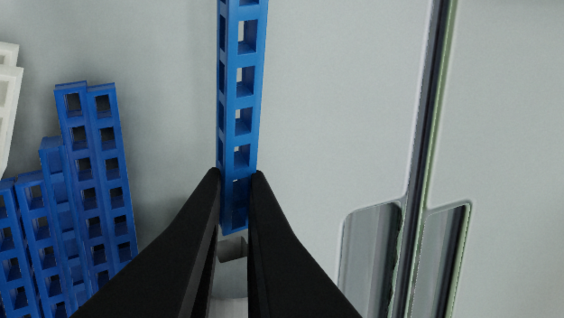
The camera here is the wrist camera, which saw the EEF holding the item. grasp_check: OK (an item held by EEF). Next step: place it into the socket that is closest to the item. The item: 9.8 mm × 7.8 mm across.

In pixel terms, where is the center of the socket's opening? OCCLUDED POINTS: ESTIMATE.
[232, 248]
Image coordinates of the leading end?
[233, 222]
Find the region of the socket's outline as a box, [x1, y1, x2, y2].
[211, 235, 253, 263]
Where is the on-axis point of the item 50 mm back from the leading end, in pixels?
[239, 83]
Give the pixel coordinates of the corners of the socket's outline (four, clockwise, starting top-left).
[211, 243], [242, 235], [253, 254], [220, 263]
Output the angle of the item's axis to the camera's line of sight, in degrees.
40°
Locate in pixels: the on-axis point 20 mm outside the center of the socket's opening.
[233, 195]
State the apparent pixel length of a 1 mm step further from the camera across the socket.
2.2
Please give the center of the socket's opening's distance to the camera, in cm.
13.3 cm
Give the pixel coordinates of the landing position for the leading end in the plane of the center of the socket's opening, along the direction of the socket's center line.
[232, 255]
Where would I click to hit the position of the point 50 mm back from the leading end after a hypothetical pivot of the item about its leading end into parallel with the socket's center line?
[237, 67]
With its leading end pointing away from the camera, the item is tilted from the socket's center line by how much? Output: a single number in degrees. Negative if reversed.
13
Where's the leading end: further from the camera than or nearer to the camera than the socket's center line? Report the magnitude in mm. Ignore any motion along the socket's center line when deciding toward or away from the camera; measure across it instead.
Nearer, 3.0 mm
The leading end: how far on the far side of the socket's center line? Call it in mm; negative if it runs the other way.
-3.0
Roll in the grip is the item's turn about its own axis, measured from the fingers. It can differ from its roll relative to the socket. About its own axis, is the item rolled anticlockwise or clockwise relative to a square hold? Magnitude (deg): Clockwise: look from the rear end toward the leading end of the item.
Anticlockwise, 25°
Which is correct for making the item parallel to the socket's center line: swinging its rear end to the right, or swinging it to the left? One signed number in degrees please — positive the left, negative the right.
0
